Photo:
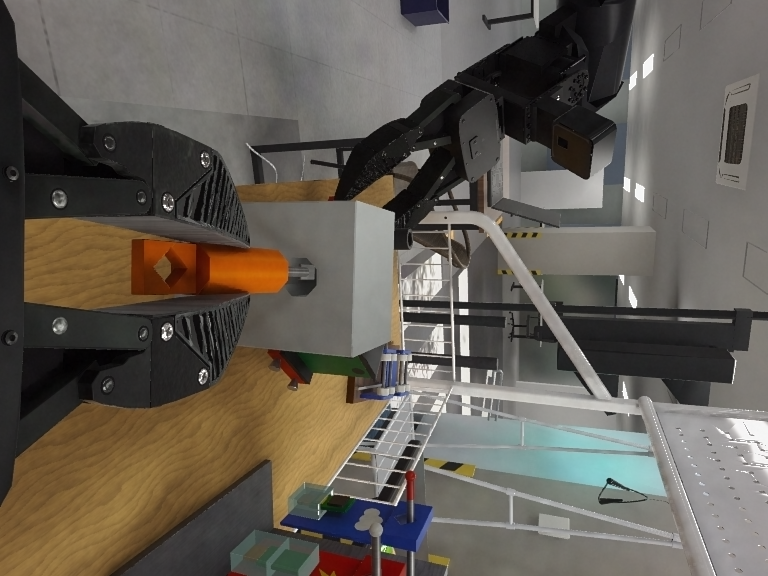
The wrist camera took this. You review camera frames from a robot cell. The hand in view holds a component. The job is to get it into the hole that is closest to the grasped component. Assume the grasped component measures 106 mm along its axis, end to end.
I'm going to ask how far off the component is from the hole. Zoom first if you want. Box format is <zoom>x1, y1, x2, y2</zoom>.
<zoom>230, 190, 410, 370</zoom>
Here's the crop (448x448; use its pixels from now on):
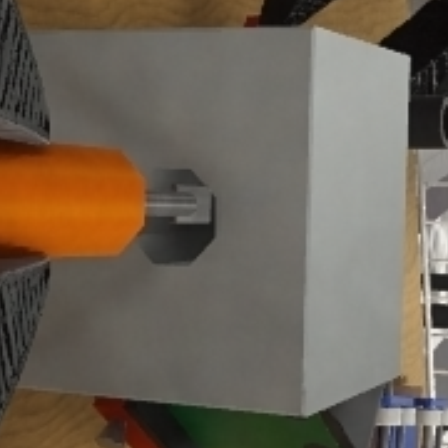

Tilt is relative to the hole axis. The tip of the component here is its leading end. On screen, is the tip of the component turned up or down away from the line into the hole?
down

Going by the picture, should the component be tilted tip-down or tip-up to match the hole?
tip-up

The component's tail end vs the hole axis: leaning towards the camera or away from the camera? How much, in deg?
4° away

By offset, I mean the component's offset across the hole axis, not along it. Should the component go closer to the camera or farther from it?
Farther

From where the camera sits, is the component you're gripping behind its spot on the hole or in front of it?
In front

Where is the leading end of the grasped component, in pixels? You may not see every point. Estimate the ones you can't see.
[208, 204]

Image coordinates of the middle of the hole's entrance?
[171, 216]

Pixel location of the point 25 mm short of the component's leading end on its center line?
[137, 202]

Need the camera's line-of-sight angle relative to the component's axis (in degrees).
32

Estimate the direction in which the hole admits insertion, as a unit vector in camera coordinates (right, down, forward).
[0.34, -0.04, 0.94]

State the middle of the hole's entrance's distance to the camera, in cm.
26.8 cm

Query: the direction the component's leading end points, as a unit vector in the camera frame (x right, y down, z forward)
[0.41, -0.01, 0.91]

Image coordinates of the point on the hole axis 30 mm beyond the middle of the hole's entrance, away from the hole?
[93, 219]

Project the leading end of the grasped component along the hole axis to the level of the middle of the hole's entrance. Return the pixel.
[219, 204]

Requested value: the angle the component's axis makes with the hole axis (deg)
4
